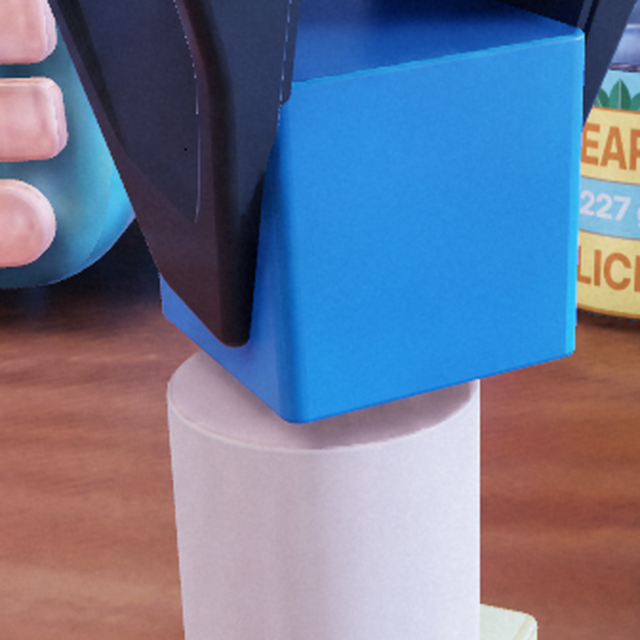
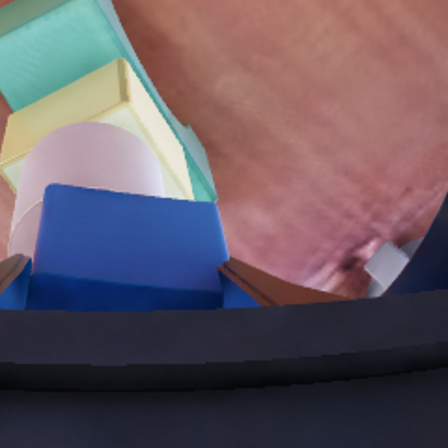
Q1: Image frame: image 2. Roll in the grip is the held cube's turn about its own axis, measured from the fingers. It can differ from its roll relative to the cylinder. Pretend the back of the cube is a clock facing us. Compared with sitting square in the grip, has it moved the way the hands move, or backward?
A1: It has moved the way the hands move, 9°.

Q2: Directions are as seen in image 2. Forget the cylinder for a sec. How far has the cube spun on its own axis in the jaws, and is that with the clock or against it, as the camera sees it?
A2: 9 degrees with the clock

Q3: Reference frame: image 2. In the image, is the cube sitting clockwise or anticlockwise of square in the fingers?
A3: clockwise

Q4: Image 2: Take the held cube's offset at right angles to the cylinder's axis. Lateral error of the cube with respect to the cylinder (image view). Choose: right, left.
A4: Right
